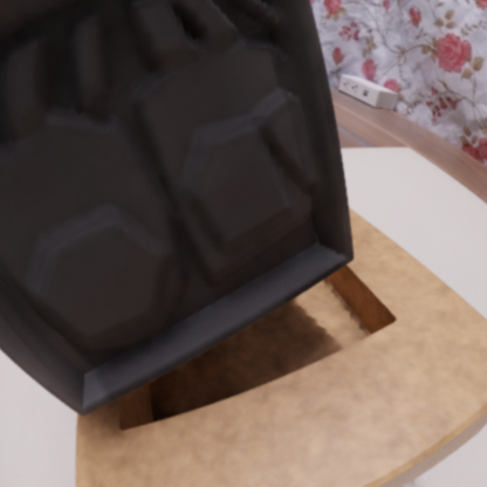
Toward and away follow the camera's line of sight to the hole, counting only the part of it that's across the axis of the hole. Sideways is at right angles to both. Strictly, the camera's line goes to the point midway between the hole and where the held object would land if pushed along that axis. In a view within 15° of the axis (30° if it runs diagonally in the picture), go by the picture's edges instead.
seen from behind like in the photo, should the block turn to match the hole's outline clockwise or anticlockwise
clockwise

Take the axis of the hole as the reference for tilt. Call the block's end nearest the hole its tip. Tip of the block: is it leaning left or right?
Right.

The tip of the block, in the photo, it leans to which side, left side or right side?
right

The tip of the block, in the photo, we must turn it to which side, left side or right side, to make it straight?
left

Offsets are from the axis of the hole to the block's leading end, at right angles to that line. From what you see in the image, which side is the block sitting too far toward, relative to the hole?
The left

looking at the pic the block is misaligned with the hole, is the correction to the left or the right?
to the right
